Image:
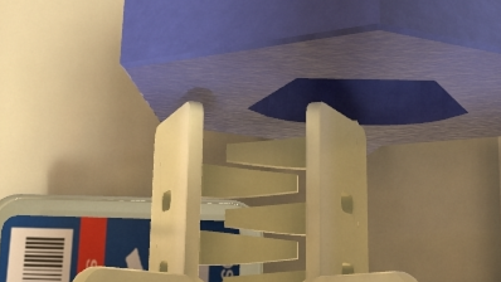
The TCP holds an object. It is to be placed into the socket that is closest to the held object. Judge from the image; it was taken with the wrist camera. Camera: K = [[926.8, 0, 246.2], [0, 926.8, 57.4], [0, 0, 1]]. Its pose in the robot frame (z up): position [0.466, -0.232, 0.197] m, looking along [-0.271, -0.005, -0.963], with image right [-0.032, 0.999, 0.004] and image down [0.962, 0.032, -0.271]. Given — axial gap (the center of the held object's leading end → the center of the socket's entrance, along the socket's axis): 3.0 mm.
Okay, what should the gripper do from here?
Move the object 15.4 mm to the right and 1.4 mm further from the camera. Then push it straight in.

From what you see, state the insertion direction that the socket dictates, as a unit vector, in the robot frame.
[-1.00, 0.00, 0.00]

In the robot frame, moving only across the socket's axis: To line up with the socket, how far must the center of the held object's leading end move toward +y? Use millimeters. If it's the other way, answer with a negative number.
15.4

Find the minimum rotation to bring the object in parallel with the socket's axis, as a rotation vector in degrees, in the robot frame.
[0, 1, -1]
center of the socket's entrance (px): (358, 104)
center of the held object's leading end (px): (259, 119)
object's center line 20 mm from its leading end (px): (256, 251)
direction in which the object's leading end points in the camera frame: [0.02, -0.96, 0.28]
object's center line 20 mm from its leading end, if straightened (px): (255, 251)
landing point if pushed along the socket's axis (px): (259, 100)
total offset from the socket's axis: 15.5 mm
